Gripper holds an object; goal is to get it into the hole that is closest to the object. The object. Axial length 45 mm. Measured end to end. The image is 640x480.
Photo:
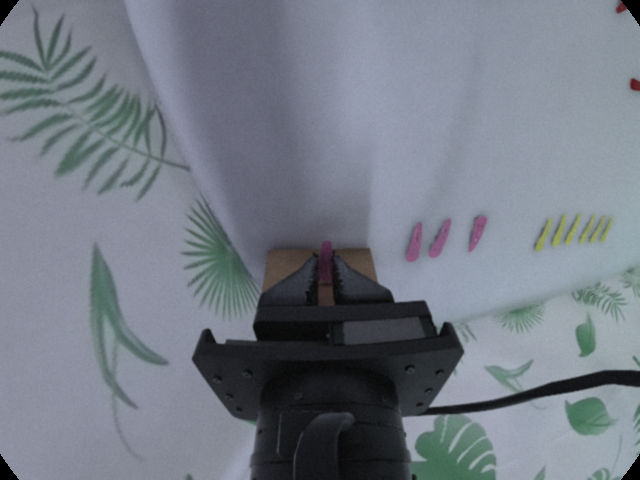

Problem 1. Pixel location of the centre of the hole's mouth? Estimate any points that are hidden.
(324, 284)

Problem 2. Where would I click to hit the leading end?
(325, 280)

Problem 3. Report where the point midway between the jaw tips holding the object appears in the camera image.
(325, 261)

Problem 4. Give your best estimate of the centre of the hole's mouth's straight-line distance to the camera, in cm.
20.4 cm

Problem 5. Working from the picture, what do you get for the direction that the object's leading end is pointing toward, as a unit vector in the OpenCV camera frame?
[-0.01, 0.64, 0.77]

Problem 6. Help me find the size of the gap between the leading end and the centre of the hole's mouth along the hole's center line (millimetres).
7.1 mm

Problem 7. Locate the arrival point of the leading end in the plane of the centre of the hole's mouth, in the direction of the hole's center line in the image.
(325, 287)

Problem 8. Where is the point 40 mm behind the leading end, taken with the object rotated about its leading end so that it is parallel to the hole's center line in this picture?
(325, 239)

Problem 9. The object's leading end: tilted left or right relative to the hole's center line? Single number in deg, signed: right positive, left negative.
-1.3

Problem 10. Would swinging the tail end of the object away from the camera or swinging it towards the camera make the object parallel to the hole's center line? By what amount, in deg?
away, 10.4°

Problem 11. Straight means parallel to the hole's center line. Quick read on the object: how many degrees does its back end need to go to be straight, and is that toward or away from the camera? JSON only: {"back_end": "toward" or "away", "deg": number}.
{"back_end": "away", "deg": 10.4}

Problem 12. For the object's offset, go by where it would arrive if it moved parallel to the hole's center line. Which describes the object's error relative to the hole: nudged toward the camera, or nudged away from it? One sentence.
It's nudged toward the camera.

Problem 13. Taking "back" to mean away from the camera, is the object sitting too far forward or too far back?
too far forward
